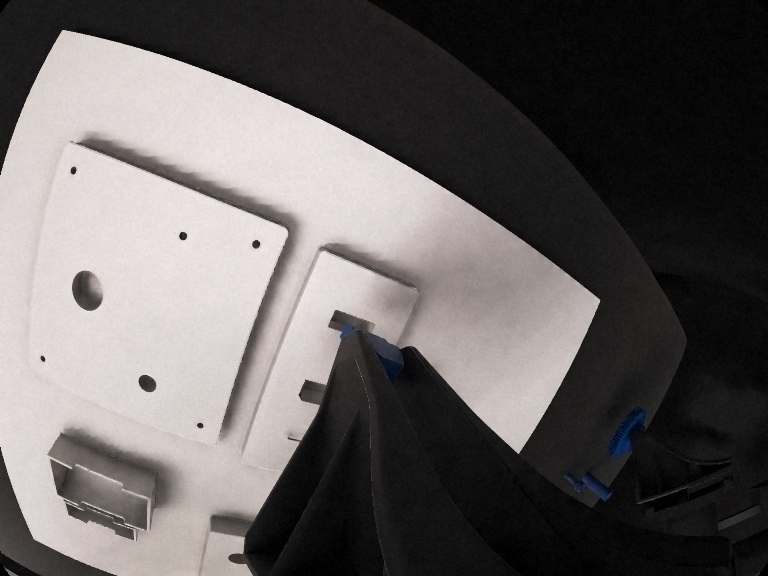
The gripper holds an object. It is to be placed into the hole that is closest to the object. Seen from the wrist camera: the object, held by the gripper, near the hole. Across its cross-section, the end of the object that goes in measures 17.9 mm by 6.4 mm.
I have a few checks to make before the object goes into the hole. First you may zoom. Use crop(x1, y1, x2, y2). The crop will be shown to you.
crop(300, 280, 410, 390)
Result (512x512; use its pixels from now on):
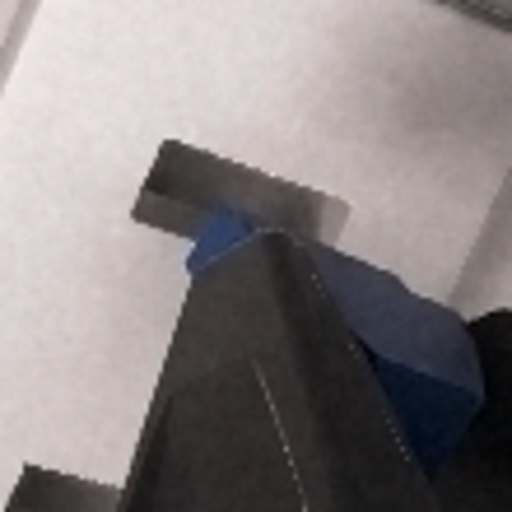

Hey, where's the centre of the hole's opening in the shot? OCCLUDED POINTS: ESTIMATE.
[244, 211]

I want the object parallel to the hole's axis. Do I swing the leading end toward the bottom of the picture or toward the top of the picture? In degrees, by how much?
2° down

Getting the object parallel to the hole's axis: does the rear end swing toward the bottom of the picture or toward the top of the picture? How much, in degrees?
2° up

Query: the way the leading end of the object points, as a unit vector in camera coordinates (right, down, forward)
[-0.34, -0.29, 0.90]

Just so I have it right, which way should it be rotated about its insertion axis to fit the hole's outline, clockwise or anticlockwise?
Anticlockwise

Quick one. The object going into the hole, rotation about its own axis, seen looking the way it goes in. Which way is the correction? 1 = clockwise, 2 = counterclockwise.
2

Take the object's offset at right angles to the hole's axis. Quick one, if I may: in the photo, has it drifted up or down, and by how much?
Up, 1.6 mm

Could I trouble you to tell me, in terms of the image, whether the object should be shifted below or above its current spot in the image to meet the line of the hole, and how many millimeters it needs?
Below, 1.6 mm

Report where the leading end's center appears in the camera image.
[293, 270]

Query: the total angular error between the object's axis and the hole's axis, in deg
2
